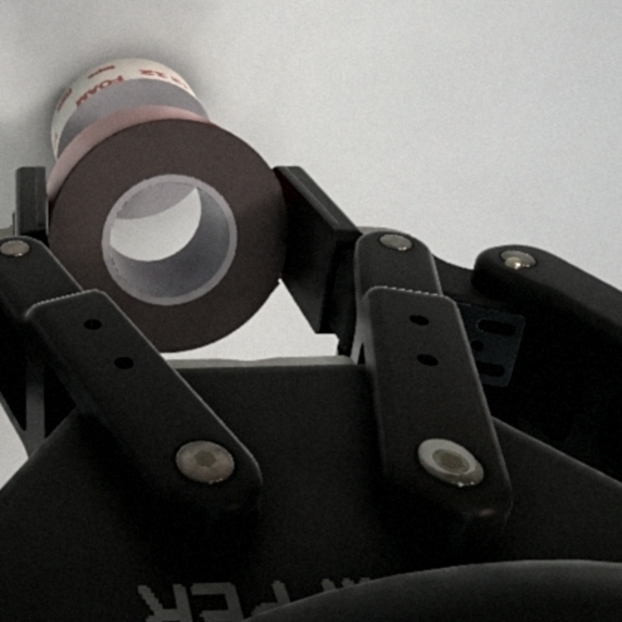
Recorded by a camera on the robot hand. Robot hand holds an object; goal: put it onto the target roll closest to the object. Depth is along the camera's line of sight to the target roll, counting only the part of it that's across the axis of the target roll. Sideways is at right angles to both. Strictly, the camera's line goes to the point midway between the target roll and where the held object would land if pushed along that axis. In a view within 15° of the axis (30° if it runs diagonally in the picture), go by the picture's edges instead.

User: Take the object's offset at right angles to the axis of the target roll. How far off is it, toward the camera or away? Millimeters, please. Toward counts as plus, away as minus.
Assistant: +3 mm
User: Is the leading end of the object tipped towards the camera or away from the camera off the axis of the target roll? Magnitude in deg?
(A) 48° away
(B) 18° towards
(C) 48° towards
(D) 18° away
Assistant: D
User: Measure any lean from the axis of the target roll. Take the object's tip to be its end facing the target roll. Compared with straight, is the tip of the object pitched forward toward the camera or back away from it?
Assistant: The tip is pitched back away from the camera.
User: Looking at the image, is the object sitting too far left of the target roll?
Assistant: Yes
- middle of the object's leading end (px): (150, 211)
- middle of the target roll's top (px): (135, 152)
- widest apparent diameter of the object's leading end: 214 px
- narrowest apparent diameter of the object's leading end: 203 px
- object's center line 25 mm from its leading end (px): (170, 240)
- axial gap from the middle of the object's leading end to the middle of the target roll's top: 35 mm
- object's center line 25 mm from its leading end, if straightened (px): (175, 272)
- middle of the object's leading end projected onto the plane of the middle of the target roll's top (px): (124, 148)
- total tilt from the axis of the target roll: 18°
